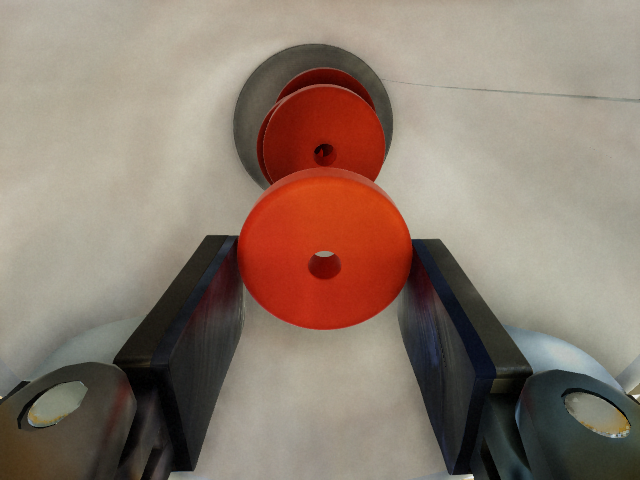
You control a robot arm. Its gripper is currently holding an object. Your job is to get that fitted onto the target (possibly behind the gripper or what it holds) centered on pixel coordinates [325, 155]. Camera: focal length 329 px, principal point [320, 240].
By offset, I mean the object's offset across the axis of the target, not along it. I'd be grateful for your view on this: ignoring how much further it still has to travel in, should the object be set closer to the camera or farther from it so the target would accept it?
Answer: closer
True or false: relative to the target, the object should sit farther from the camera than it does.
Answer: False
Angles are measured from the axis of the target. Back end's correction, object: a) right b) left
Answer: a
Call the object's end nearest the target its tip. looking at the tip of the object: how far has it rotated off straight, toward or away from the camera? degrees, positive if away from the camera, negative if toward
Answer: +5°
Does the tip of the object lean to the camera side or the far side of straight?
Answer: It leans to the far side, by 5°.
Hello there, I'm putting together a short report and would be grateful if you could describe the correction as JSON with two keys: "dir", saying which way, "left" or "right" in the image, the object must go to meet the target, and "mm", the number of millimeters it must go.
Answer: {"dir": "right", "mm": 4.0}
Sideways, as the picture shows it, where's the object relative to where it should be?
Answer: Too far left
